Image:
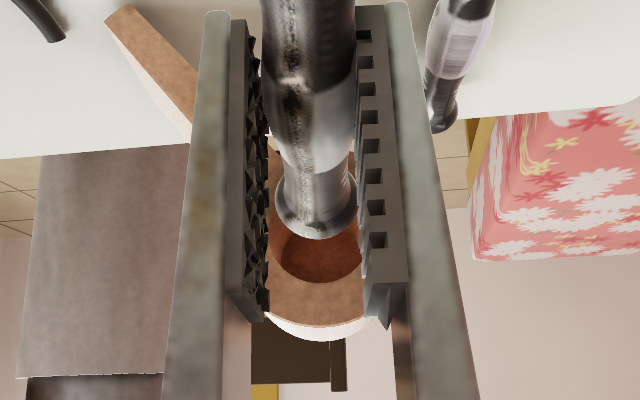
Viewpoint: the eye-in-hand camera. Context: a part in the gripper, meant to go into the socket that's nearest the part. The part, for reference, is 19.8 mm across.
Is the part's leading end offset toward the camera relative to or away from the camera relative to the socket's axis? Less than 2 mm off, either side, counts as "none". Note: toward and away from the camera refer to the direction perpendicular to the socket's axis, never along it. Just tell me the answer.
away
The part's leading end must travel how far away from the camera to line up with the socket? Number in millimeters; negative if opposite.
-7
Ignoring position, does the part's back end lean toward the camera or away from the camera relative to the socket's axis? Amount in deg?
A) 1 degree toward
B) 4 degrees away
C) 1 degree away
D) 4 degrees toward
B
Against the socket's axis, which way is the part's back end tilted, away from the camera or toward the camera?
away
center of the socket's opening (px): (319, 231)
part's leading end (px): (317, 202)
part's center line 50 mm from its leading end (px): (311, 87)
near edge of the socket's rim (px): (323, 283)
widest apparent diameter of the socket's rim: 103 px
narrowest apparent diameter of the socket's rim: 99 px
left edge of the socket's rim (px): (268, 235)
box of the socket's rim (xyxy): [268, 183, 370, 283]
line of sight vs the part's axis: 21 degrees
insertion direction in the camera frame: [0.02, 0.30, 0.95]
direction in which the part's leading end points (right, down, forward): [0.02, 0.36, 0.93]
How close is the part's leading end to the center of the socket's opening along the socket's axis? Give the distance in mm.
Unclear when looking along the axis: probably 0 to 5 mm. A look from the side would help.
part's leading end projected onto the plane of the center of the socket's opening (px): (317, 203)
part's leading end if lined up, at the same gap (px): (319, 231)
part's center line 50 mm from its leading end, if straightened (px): (311, 107)
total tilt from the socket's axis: 4 degrees
